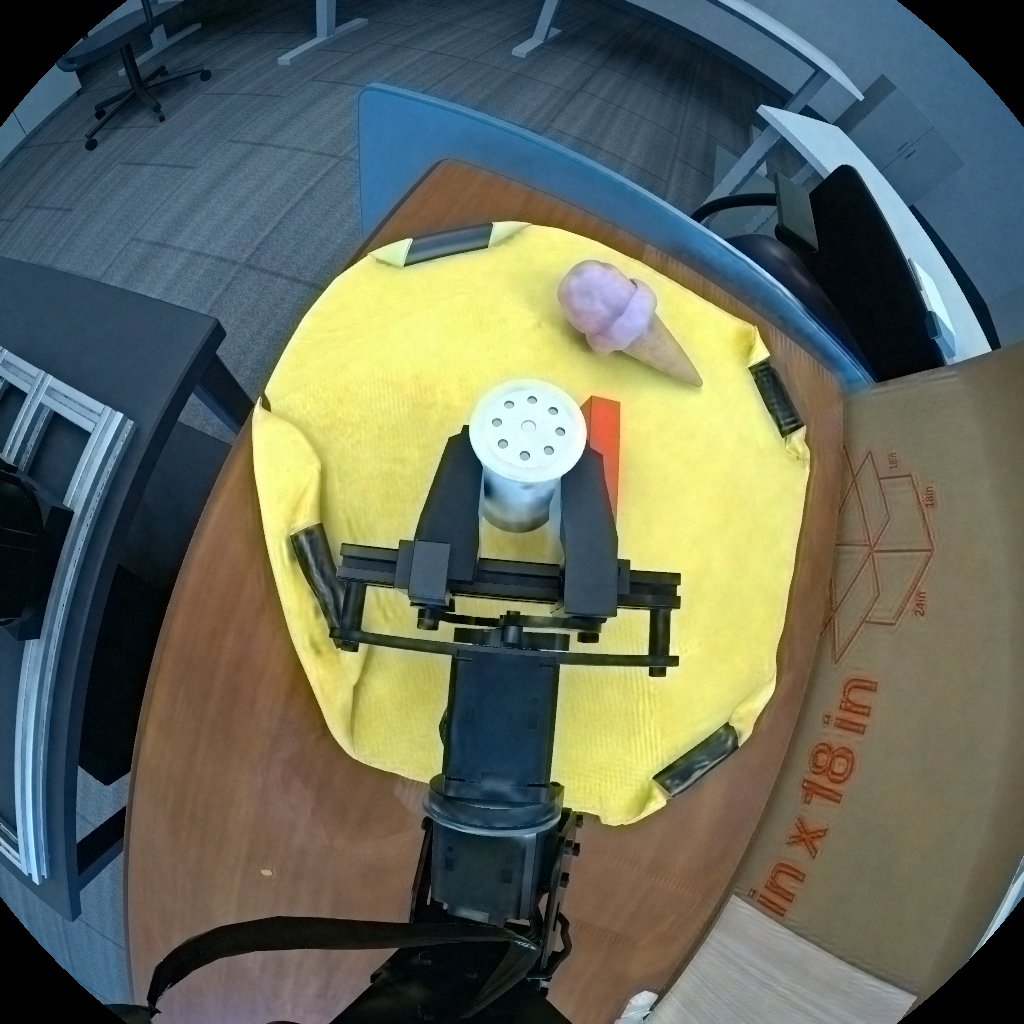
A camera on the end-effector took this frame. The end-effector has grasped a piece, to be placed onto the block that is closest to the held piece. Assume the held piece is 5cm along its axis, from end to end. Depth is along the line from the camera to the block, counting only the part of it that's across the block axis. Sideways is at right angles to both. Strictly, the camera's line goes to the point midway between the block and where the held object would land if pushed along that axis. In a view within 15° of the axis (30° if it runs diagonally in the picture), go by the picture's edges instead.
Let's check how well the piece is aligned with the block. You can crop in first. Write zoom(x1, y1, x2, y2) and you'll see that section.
zoom(300, 170, 790, 660)
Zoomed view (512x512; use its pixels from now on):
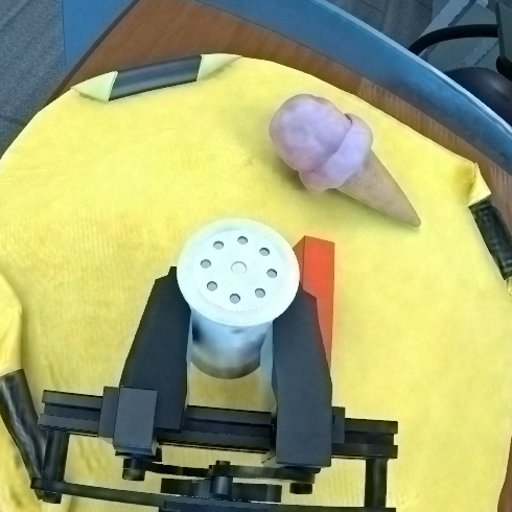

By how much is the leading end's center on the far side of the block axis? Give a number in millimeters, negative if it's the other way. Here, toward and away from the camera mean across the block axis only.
-28.8

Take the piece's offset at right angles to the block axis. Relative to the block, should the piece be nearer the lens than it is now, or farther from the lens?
Farther

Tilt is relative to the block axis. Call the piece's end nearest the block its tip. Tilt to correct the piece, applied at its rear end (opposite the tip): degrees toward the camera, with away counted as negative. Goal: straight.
-5°

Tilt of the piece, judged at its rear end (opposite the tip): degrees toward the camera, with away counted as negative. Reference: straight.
5°

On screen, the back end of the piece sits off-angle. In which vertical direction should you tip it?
Down

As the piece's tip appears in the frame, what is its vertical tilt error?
Tip tilted down

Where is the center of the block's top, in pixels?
(316, 346)

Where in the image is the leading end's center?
(227, 337)

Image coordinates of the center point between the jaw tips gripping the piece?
(233, 287)

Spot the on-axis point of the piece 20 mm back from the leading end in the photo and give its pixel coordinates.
(230, 314)

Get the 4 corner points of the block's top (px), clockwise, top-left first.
(304, 234), (335, 241), (324, 468), (289, 465)

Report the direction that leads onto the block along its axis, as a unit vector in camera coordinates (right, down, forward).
[-0.22, 0.16, 0.96]

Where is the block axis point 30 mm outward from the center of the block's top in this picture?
(356, 327)

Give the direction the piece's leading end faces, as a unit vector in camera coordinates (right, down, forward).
[-0.05, 0.29, 0.96]

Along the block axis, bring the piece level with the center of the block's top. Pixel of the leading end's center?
(224, 339)

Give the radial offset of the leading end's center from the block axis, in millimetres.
34.2
